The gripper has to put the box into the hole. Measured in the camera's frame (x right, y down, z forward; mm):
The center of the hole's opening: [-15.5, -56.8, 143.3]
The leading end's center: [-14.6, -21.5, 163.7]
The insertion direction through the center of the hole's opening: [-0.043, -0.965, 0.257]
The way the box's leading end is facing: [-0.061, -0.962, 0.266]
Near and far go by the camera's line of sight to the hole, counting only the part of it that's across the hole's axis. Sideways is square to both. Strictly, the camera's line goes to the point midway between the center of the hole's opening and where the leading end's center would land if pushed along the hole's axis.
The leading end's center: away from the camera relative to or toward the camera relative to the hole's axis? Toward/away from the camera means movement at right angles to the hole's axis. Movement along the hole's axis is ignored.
Away

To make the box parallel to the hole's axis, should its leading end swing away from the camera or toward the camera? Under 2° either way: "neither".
neither

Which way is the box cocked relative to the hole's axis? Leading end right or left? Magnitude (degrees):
Left, 1°
